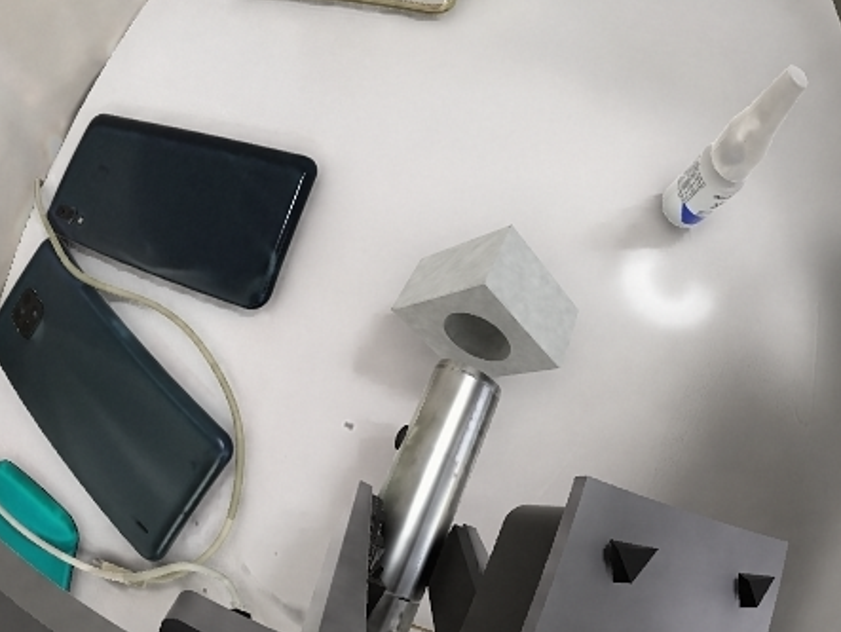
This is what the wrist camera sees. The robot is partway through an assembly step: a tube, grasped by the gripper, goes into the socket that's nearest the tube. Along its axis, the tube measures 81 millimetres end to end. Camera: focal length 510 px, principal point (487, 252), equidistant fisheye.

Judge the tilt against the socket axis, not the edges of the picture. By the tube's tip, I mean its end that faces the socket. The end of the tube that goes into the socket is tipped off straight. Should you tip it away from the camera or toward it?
away
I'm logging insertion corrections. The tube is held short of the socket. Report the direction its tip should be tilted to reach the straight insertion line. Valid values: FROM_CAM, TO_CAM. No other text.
FROM_CAM
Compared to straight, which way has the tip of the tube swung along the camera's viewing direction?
Toward the camera
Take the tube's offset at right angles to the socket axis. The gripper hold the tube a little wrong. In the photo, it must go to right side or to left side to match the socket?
Left side
